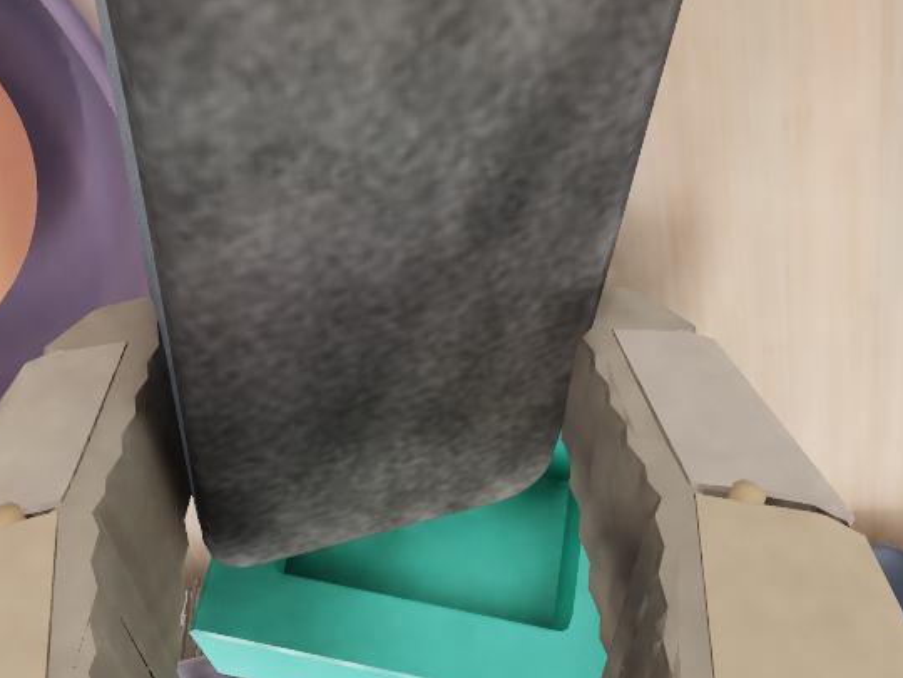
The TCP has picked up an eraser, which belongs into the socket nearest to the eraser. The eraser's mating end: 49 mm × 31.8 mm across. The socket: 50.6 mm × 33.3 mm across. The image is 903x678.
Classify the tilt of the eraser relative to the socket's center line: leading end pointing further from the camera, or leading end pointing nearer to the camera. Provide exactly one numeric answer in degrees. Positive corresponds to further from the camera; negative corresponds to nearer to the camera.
-14
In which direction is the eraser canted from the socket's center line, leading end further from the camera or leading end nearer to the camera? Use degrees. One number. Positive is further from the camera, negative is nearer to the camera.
-14
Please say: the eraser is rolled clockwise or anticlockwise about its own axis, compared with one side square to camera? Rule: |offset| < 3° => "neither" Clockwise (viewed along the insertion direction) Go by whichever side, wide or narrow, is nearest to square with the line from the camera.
anticlockwise
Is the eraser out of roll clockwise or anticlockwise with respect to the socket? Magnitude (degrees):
anticlockwise, 29°
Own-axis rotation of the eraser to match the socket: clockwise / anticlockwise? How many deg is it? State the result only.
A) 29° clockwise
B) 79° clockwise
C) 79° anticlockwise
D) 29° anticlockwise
A
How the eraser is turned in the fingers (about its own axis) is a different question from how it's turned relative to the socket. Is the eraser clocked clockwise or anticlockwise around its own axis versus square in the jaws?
anticlockwise
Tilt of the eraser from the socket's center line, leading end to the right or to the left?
right
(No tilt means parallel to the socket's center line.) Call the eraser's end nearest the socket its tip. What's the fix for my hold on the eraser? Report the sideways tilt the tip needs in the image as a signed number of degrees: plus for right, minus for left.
-2°
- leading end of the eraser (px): (352, 450)
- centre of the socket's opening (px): (437, 507)
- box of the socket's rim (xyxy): [270, 392, 591, 633]
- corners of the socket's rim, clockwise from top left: (316, 392), (591, 448), (570, 633), (270, 570)
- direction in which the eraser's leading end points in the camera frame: [-0.05, 0.65, 0.76]
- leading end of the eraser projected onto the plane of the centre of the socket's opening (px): (351, 502)
